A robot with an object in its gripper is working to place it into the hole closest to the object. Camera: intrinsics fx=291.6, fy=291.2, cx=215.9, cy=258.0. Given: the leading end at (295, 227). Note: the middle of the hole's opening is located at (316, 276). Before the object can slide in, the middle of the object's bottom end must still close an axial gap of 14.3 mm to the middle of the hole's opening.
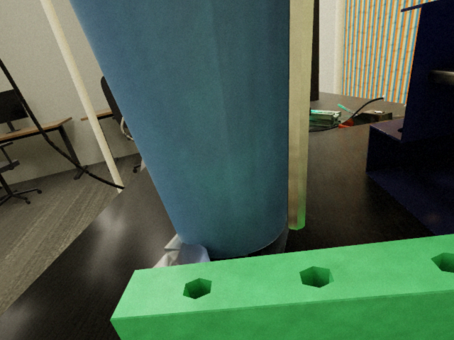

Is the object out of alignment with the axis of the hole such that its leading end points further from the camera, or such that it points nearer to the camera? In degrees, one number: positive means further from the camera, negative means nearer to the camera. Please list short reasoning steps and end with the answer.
If it were straight, the object would be seen about 60° from end-on
It's seen about 63° from end-on
Its tail end leans 63 - 60 = 3° further from the camera, so its leading end points nearer to the camera
Answer: -3
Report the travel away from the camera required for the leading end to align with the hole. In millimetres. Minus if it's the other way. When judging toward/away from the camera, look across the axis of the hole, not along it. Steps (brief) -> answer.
Leading end at (295, 227), hole at (316, 276)
Gap along the axis ≈ 14.3 mm
Pushed straight in, it lands at (297, 272)
Its miss has a component of 4.2 px further from the camera
Scale that way ≈ 2.34 px/mm
Offset = 4.2 / 2.34 = 1.8 mm
Answer: -1.8
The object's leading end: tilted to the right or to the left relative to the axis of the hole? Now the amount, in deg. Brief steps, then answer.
Leading end at (295, 227)
30 mm back along its center line: (300, 88)
If it were straight, that would be at (289, 90)
The difference has a component of 11.1 px to the right
At about 5.51 px/mm, that's 11.1 / 5.51 = 2.0 mm
Its tail end leans asin(2.0 / 30) = 4° that way, so its leading end points to the left
Answer: 4° left
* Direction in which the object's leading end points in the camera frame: [0.12, 0.84, 0.54]
